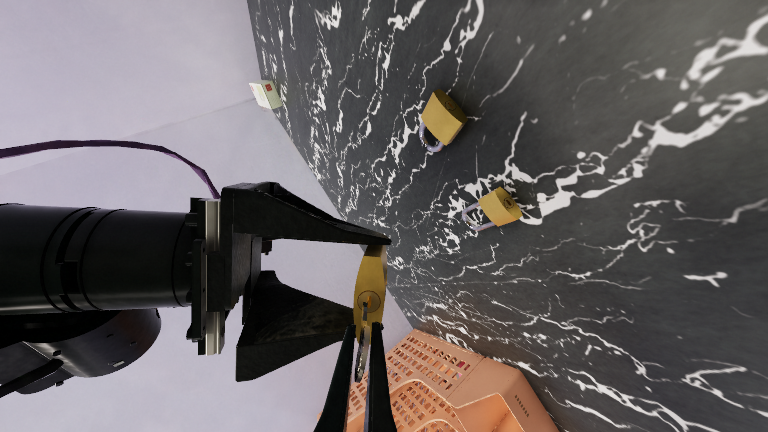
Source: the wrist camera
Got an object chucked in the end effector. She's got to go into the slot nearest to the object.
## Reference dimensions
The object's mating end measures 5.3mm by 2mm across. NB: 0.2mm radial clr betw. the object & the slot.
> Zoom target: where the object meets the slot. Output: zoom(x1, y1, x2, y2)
zoom(320, 260, 420, 360)
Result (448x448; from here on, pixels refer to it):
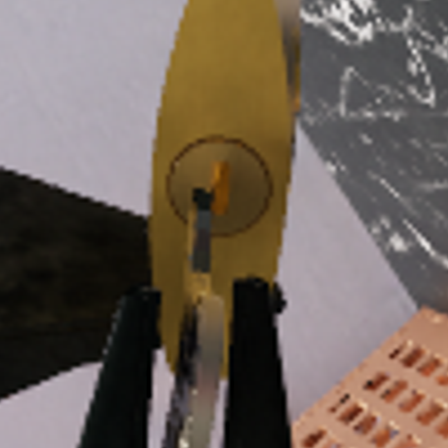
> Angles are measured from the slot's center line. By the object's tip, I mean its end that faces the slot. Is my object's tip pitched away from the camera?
No.
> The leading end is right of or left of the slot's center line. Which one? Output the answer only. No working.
left
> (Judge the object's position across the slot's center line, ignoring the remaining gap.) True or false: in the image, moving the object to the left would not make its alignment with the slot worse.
False
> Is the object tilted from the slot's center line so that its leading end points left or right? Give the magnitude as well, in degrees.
left, 6.1°
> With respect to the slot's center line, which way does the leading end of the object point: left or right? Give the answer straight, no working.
left
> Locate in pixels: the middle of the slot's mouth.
(219, 187)
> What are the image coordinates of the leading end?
(201, 195)
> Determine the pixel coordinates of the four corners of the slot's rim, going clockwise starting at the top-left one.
(210, 160), (231, 162), (228, 214), (207, 213)
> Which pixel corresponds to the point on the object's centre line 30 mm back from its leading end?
(189, 394)
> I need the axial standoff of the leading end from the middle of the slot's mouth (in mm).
3.0 mm
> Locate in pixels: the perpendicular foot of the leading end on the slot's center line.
(216, 200)
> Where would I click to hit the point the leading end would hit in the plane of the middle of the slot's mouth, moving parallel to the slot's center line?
(204, 183)
